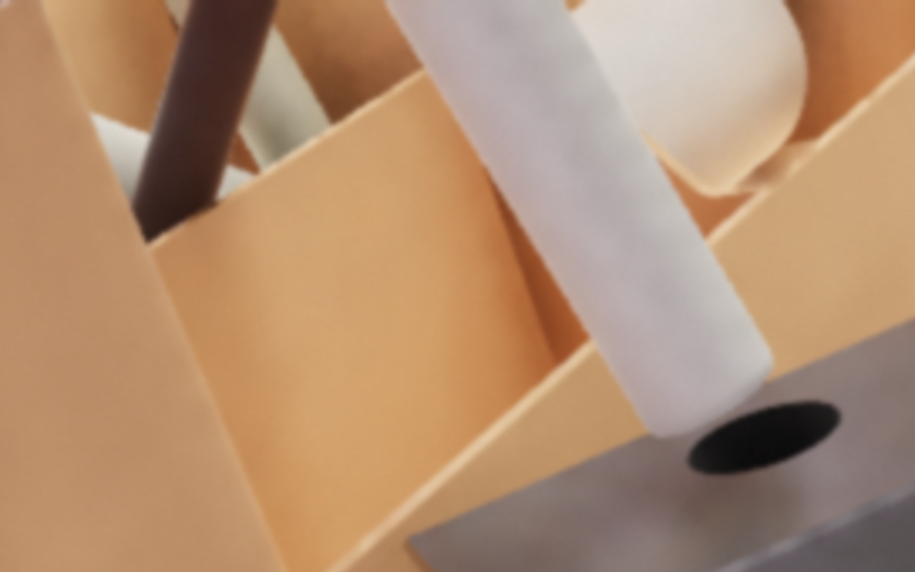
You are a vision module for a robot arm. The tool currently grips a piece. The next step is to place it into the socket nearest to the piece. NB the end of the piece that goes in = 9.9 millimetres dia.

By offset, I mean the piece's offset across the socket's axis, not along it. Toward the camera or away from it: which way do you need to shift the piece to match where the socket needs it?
Away
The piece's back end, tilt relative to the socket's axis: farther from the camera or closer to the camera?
farther
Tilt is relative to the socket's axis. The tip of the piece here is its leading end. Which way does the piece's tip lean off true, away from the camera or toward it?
Toward
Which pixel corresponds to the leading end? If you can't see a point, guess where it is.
(717, 405)
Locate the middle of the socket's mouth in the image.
(763, 437)
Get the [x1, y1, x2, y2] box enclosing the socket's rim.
[686, 401, 841, 474]
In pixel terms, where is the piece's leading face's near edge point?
(719, 419)
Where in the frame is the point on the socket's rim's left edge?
(687, 462)
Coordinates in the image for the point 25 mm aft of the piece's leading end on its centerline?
(523, 82)
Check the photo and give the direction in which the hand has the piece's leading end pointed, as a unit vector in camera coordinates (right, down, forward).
[0.51, 0.82, 0.27]
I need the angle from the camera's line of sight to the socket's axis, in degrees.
69.6°
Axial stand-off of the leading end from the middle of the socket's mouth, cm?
0.42 cm
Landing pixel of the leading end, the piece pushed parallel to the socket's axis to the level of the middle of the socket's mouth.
(735, 459)
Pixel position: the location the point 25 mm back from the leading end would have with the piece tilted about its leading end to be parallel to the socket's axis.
(601, 53)
